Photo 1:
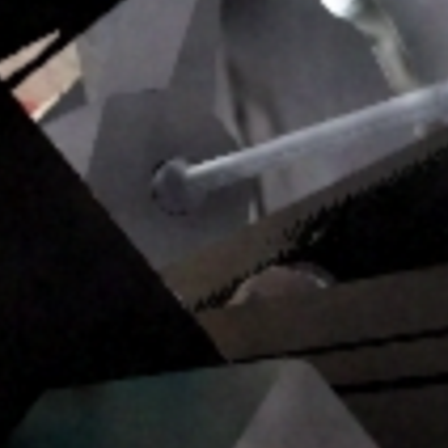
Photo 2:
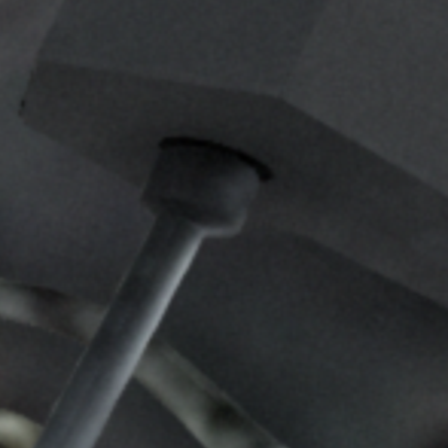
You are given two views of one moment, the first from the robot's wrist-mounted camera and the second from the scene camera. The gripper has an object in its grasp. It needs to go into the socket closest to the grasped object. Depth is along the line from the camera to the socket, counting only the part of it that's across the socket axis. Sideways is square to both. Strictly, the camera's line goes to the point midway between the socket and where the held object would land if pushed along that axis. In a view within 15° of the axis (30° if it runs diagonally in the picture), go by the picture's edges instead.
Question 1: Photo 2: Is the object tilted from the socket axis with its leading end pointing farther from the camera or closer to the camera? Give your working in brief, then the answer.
Leading end at (209, 166)
20 mm back along its center line: (93, 389)
If it were straight, that would be at (96, 395)
The difference has a component of 2.8 px closer to the camera
At about 1.43 px/mm, that's 2.8 / 1.43 = 2.0 mm
Its back end leans asin(2.0 / 20) = 6° that way, so its leading end points farther from the camera
So: Farther
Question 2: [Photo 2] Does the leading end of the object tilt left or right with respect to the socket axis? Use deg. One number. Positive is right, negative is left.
+1
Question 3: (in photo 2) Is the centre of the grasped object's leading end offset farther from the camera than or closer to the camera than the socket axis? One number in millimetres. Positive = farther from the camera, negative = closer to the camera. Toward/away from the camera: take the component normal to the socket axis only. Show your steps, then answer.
Photo 2: leading end at (209, 166), socket at (214, 159)
Photo 1: leading end at (173, 188), socket at (173, 187)
Let g be the gap along the axis, d the offset away from photo 2's camera, and s the offset to the right in photo 2
s ≈ -0.1 mm
In photo 2 it looks 0.6 mm out along the axis: 0.96 g + 0.29 d = 0.6
In photo 1 it looks 0.0 mm out along the axis: 0.62 g + 0.79 d = 0.0
Solving: g = 0.8 mm, d = -0.6 mm
So: -0.6
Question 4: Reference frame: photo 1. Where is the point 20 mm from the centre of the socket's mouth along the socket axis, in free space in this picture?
(257, 155)
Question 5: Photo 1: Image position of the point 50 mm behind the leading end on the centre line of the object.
(389, 114)
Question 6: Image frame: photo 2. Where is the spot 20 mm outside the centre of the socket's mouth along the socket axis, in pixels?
(102, 387)
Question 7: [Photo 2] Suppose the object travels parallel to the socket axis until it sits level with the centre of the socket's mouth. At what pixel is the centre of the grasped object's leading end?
(214, 157)
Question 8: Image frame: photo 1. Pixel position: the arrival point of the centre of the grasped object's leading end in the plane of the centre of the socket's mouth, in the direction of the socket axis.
(170, 189)
